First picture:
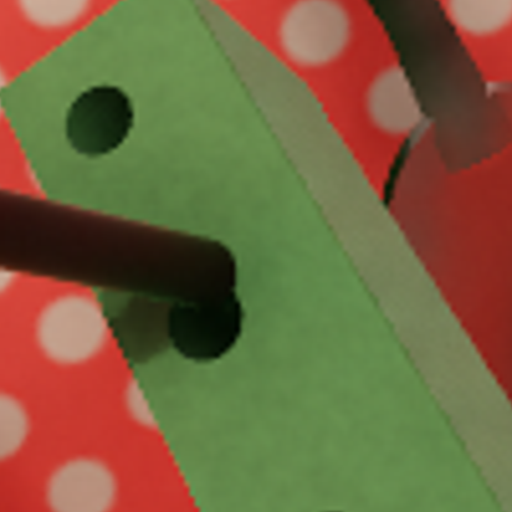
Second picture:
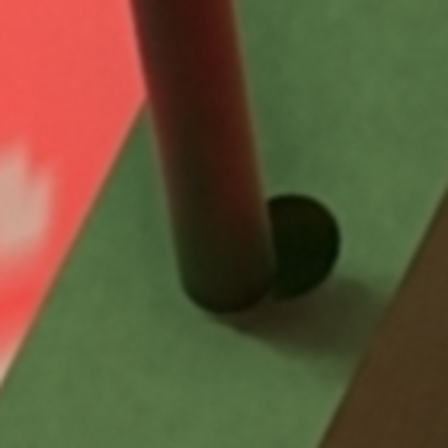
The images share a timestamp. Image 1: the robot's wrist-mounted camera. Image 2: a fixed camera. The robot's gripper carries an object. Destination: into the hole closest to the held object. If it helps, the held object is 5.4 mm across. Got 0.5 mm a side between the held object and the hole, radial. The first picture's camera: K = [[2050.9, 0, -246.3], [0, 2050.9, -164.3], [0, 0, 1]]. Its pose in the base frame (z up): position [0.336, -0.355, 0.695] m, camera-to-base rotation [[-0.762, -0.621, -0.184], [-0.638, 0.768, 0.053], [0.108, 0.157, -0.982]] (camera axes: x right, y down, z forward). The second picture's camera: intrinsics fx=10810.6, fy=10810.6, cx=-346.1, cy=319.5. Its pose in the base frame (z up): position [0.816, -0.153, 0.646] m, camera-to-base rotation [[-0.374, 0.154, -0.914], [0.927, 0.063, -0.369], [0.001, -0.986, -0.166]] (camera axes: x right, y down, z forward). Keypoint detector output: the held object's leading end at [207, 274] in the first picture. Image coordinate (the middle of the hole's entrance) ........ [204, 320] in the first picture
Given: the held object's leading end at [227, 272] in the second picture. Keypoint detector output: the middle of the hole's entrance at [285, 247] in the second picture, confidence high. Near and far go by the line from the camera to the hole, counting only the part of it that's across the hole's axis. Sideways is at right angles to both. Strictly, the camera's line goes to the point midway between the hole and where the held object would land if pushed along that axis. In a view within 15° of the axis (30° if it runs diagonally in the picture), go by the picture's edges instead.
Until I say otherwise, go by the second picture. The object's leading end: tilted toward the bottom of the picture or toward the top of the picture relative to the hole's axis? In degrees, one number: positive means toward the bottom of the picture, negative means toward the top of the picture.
+1

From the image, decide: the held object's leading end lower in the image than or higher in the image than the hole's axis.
lower

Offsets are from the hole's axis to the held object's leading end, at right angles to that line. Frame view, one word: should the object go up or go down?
up

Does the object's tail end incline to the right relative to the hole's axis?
yes

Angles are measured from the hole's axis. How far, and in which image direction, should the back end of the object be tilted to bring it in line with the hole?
12° to the left
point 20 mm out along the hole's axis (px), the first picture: [74, 235]
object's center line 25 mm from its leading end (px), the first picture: [13, 231]
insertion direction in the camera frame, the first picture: [0.60, 0.45, 0.66]
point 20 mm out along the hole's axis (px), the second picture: [184, 105]
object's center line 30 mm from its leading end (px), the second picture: [187, 35]
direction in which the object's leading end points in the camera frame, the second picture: [0.12, 0.41, 0.90]
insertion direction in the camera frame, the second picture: [0.32, 0.37, 0.87]
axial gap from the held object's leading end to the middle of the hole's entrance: 1 mm
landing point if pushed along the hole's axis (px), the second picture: [230, 276]
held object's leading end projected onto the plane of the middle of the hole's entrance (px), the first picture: [211, 276]

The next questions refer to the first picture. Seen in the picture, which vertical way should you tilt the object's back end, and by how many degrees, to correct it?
Up, 12°

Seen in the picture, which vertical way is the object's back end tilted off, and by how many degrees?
Down, 12°
